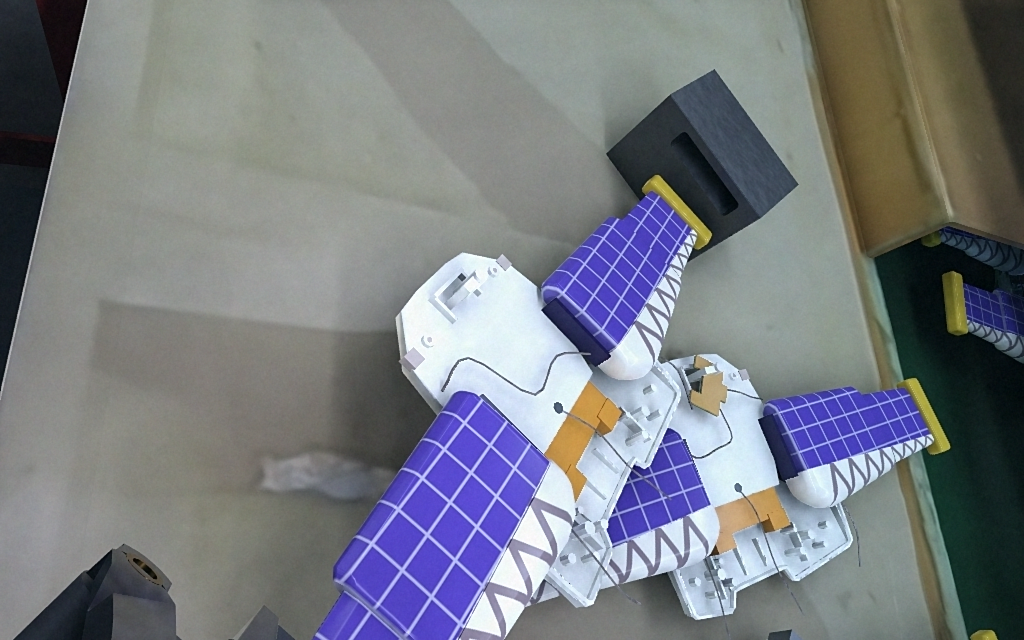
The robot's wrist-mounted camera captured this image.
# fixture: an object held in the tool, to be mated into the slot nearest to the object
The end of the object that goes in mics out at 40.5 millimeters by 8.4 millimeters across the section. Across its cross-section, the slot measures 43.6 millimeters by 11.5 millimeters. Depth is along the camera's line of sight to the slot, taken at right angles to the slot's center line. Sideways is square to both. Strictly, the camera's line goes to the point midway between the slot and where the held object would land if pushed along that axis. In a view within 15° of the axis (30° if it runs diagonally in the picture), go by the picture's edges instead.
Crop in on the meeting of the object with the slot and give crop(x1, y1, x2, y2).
crop(380, 0, 830, 450)
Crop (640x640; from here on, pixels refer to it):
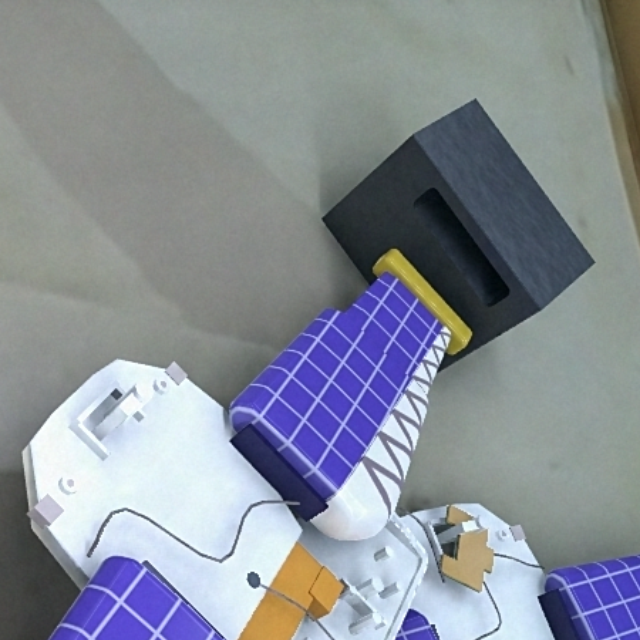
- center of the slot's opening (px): (460, 248)
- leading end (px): (426, 295)
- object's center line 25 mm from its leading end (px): (406, 328)
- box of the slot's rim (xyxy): [410, 184, 512, 309]
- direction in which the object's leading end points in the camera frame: [0.43, -0.53, 0.73]
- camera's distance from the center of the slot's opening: 35.0 cm
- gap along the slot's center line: 7.5 mm
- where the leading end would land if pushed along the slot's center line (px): (438, 287)
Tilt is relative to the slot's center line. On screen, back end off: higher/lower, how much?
Lower, 10°
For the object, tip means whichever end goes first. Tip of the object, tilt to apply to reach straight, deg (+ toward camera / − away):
12°
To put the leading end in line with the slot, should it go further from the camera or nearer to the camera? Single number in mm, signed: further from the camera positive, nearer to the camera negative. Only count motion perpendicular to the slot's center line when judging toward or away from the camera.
-16.8
